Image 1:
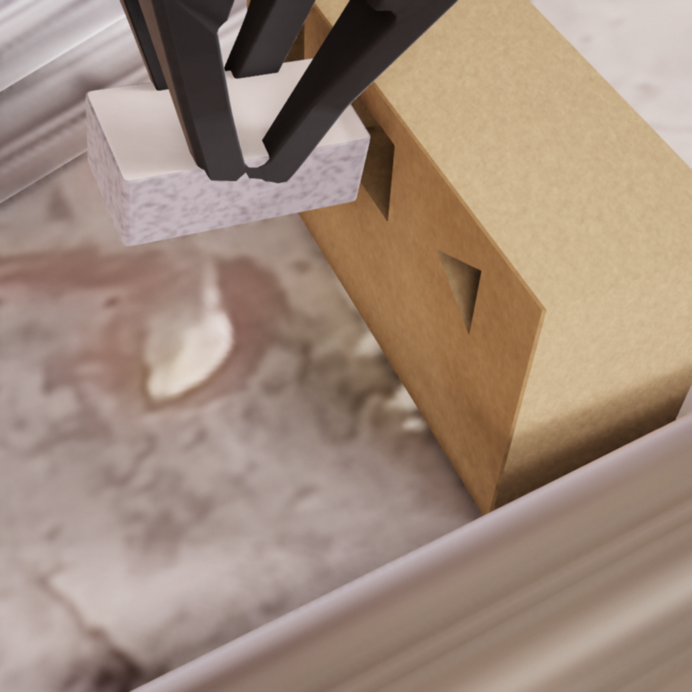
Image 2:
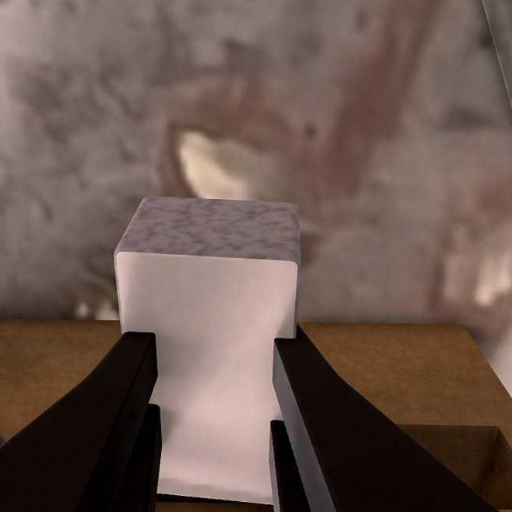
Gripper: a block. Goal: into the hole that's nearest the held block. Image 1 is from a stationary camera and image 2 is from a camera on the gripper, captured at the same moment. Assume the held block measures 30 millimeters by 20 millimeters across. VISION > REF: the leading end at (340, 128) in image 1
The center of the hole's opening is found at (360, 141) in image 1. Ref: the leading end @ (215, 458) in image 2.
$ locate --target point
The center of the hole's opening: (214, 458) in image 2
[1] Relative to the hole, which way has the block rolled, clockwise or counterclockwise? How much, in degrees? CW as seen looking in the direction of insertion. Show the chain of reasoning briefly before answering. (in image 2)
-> Across its leading end, its midline runs from (148, 451) to (284, 464)
Matched to the hole, that would run from (147, 456) to (284, 459)
So it's rolled about 4° clockwise
=> 4 degrees clockwise

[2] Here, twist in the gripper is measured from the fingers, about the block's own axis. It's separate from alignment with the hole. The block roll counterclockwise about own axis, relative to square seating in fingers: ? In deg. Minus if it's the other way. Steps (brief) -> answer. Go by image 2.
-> Across its leading end, its midline runs from (148, 451) to (284, 464)
Square in the fingers, that would run from (146, 458) to (284, 457)
So it's rolled about 6° clockwise
=> -6

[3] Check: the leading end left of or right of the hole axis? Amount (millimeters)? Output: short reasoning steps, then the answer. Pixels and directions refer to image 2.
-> Leading end at (215, 458), hole at (214, 458)
Gap along the axis ≈ 5.5 mm
Pushed straight in, it lands at (215, 477)
Its miss has a component of 0.9 px right
Scale that way ≈ 4.43 px/mm
Offset = 0.9 / 4.43 = 0.2 mm
=> 0.2 mm right

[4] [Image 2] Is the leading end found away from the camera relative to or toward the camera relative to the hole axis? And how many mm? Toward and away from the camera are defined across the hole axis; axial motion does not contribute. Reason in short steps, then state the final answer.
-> Image 2: leading end at (215, 458), hole at (214, 458)
Image 1: leading end at (340, 128), hole at (360, 141)
Let g be the gap along the axis, d the offset away from image 2's camera, and s the offset to the right in image 2
s ≈ 0.2 mm
In image 2 it looks 0.1 mm out along the axis: 0.71 g + 0.7 d = 0.1
In image 1 it looks -4.3 mm across the axis (down is positive): 0.77 d - 0.64 s = -4.3
Solving: g = 5.5 mm, d = -5.4 mm
=> 5.4 mm toward

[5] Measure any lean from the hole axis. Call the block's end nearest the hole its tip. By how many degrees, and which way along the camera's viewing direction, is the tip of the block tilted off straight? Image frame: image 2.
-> 6° away from the camera

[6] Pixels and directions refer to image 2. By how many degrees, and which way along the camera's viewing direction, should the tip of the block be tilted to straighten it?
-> 6° toward the camera
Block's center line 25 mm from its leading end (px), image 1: (242, 145)
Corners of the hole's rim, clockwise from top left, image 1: (333, 61), (394, 145), (387, 222), (330, 138)
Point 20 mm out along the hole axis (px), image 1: (285, 162)
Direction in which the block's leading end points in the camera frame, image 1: [0.90, -0.23, 0.36]
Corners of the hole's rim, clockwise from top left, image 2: (148, 420), (285, 422), (293, 504), (131, 501)
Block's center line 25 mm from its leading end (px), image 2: (214, 370)
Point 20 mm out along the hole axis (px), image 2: (213, 387)
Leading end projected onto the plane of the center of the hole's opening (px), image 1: (360, 123)
